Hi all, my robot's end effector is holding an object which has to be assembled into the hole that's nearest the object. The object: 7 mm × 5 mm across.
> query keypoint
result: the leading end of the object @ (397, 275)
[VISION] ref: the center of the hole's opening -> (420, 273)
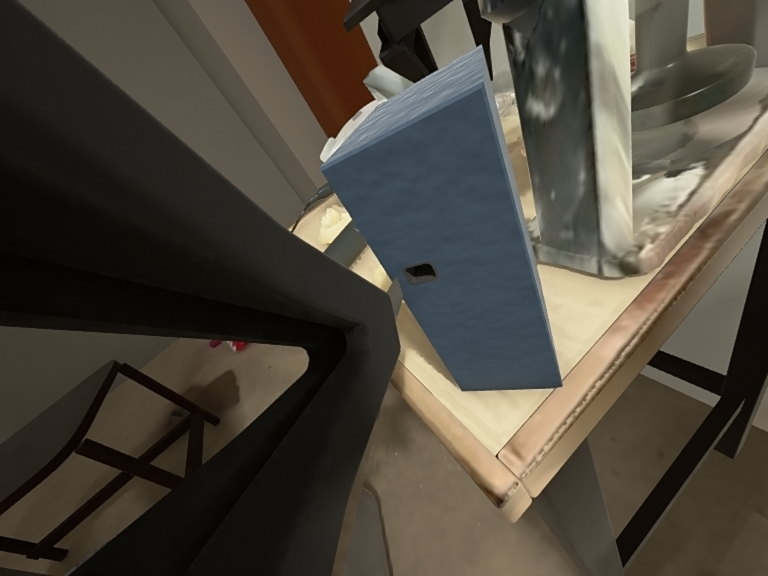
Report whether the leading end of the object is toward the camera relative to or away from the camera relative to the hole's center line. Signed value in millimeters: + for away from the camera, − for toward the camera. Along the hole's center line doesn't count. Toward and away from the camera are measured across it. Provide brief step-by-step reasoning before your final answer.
Leading end at (397, 275), hole at (420, 273)
Gap along the axis ≈ 0.9 mm
Pushed straight in, it lands at (398, 273)
Its miss has a component of 5.0 px away from the camera
Scale that way ≈ 2.6 px/mm
Offset = 5.0 / 2.6 = 1.9 mm
Answer: 1.9
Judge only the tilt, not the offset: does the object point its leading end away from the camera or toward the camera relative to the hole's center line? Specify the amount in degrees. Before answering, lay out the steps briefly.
If it were straight, the object would be seen about 43° from end-on
It's seen about 50° from end-on
Its tail end leans 50 - 43 = 7° away from the camera, so its leading end points toward the camera
Answer: 7° toward
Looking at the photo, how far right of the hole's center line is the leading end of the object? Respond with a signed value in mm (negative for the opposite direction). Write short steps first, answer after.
Leading end at (397, 275), hole at (420, 273)
Gap along the axis ≈ 0.9 mm
Pushed straight in, it lands at (398, 273)
Its miss has a component of 21.7 px left
Scale that way ≈ 3.51 px/mm
Offset = 21.7 / 3.51 = 6.2 mm
Answer: -6.2
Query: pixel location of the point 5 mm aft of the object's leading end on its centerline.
(394, 288)
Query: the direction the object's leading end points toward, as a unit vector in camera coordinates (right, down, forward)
[0.23, -0.76, 0.60]
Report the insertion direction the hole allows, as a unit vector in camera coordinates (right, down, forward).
[0.22, -0.69, 0.69]
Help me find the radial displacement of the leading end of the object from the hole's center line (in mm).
6.5
